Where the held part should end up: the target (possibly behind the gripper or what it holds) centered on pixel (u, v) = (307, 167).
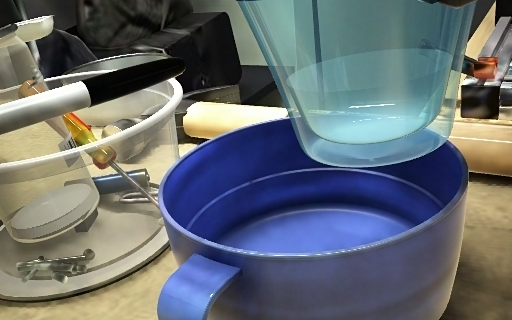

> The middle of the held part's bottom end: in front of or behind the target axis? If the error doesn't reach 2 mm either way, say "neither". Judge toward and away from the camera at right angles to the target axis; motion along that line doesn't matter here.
behind

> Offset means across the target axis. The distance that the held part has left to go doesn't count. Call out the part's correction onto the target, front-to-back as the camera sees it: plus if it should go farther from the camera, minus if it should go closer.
-9.9 mm

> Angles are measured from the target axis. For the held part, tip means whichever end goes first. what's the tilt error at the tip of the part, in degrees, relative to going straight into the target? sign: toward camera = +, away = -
+4°

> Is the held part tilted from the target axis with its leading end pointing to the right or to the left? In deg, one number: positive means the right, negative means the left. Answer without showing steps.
4

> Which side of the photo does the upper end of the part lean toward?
The left.

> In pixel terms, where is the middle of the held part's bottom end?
(374,141)

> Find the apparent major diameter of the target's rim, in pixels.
300 px

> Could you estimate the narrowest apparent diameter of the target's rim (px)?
136 px

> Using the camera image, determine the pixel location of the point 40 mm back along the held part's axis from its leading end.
(361,30)

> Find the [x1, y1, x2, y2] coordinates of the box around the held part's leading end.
[304, 118, 449, 170]

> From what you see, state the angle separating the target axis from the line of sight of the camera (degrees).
64 deg

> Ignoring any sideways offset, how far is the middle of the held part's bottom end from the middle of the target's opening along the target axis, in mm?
3.8 mm

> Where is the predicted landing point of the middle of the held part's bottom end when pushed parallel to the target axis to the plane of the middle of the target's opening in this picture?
(375,151)

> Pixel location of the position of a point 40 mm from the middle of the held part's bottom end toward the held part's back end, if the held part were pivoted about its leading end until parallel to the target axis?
(370,31)

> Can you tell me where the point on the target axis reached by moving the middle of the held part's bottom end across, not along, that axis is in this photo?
(306,158)

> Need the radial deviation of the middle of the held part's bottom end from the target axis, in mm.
26.3 mm
